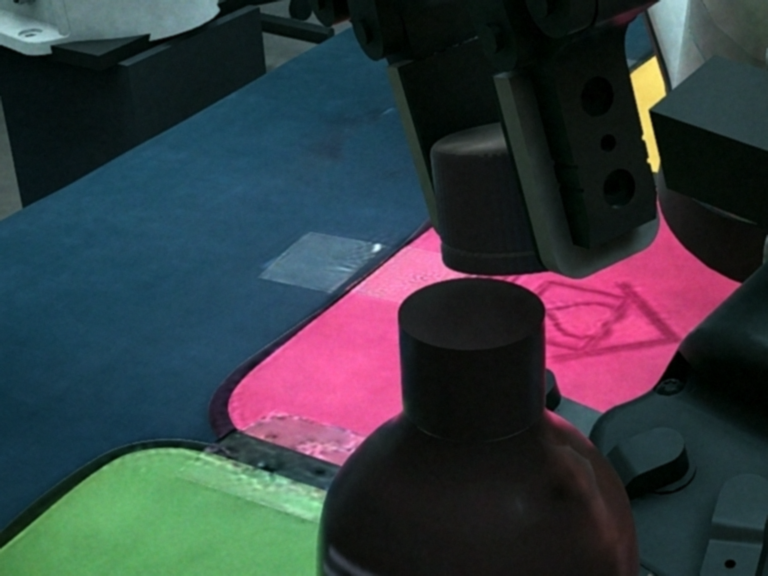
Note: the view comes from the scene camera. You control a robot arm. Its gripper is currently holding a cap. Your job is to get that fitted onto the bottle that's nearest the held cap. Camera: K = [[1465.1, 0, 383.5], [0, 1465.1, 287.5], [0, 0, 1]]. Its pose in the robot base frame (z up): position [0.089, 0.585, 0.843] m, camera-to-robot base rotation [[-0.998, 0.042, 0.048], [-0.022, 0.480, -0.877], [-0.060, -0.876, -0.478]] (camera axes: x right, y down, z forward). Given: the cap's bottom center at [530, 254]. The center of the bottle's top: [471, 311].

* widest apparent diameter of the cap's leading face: 178 px
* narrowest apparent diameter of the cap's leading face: 44 px
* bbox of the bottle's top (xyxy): [398, 276, 545, 349]
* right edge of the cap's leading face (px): [619, 243]
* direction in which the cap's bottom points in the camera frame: [0.14, 0.96, 0.26]
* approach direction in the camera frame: [0.06, 0.88, 0.48]
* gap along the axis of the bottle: 10.5 mm
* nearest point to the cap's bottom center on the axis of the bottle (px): [469, 262]
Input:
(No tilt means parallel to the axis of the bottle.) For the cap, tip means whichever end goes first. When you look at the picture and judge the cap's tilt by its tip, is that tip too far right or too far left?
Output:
The tip is too far right.
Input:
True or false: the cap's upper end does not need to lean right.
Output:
false
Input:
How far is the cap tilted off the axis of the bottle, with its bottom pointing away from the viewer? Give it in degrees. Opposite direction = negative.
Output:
-13.2
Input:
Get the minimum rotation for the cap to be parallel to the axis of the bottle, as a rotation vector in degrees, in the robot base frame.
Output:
[-13, -5, 0]
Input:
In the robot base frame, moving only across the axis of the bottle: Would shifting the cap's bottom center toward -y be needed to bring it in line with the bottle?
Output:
no
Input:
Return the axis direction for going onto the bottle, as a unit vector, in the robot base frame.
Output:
[0.00, 0.00, -1.00]
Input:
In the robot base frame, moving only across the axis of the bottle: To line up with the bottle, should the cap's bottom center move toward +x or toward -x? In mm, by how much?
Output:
11.4 mm +x
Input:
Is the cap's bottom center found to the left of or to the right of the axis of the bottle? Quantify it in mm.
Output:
11.3 mm right
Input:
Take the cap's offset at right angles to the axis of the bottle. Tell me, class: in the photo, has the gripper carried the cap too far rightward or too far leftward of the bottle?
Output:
It has carried it too far rightward.
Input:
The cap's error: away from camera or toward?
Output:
Away from the camera.
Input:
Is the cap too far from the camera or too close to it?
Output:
Too far from the camera, by 2.6 mm.
